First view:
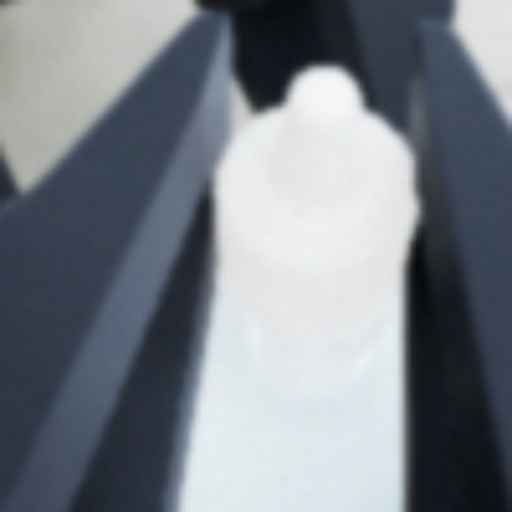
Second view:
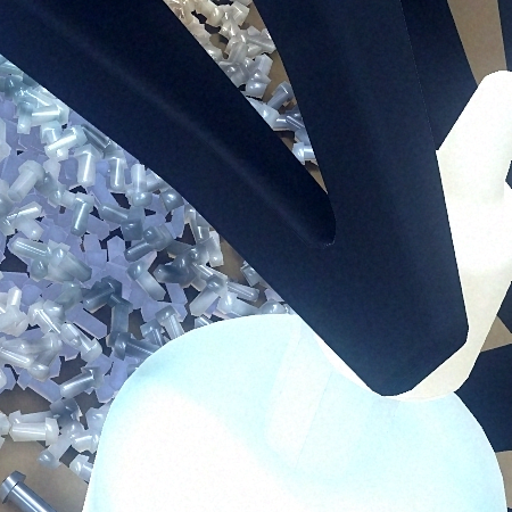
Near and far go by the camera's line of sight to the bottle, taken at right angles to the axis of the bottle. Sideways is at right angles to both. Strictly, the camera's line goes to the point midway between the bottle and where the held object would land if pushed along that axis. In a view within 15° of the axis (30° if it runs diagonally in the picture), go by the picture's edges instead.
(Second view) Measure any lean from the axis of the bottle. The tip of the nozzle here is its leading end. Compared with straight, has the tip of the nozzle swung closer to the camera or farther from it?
closer
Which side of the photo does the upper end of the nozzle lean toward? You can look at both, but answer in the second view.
The right.
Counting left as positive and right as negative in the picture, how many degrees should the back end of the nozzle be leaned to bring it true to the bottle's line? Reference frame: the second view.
4°
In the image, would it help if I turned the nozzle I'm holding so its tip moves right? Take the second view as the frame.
Yes
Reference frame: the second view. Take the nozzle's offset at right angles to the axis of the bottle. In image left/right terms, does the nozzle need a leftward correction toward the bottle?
Yes
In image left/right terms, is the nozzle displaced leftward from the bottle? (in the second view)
No
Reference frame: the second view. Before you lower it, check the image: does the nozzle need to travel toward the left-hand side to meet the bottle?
Yes
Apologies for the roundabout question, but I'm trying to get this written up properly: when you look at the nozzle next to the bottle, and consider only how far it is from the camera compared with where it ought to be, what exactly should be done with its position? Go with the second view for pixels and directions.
Move it farther from the camera
